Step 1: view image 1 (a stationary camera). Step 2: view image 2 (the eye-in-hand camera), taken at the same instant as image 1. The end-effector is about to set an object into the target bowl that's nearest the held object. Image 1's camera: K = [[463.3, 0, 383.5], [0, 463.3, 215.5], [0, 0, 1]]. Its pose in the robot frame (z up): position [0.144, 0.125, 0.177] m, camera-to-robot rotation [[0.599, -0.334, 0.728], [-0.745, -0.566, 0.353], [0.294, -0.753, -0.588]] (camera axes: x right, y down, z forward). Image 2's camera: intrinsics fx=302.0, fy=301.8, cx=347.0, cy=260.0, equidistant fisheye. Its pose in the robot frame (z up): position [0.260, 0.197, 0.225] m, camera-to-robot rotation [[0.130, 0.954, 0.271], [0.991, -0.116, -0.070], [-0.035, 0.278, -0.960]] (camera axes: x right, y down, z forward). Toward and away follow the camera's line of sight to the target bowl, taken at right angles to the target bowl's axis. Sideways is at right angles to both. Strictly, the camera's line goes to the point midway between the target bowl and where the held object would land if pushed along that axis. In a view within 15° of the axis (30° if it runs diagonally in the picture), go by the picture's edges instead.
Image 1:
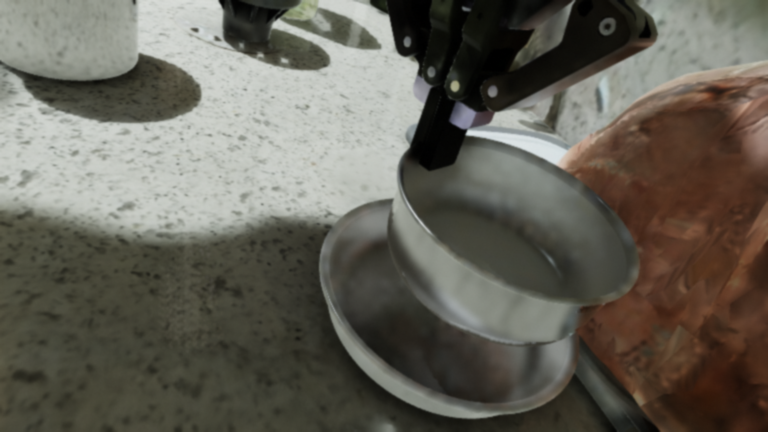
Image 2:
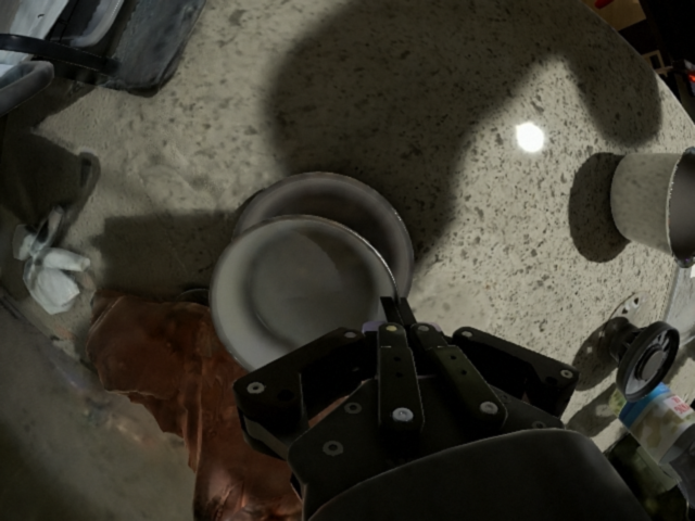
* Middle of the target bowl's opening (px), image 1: [453, 282]
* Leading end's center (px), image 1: [480, 268]
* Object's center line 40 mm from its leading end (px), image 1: [515, 207]
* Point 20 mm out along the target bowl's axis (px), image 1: [469, 253]
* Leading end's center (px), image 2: [311, 290]
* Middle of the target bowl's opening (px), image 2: [318, 269]
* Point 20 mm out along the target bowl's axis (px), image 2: [314, 279]
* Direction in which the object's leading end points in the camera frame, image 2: [0.03, -0.25, 0.97]
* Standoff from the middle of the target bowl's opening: 8.4 mm
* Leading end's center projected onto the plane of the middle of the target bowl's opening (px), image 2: [312, 285]
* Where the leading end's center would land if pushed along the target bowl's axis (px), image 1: [473, 279]

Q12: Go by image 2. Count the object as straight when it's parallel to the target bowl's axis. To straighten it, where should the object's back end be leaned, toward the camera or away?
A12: It should be leaned away from the camera.

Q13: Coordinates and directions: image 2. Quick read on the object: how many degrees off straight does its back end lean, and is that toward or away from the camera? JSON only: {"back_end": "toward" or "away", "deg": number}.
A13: {"back_end": "toward", "deg": 2}

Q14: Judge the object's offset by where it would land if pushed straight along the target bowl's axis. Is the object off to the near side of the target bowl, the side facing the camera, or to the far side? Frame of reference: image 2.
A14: far

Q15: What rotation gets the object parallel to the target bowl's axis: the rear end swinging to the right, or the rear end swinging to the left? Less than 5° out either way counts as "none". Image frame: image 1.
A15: none

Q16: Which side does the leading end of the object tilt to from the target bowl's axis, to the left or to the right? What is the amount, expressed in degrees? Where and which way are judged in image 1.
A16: Right, 1°

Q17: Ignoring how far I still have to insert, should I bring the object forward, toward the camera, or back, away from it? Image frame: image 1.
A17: I should bring it forward.

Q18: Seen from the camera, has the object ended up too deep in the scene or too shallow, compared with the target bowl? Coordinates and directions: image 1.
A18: Too deep
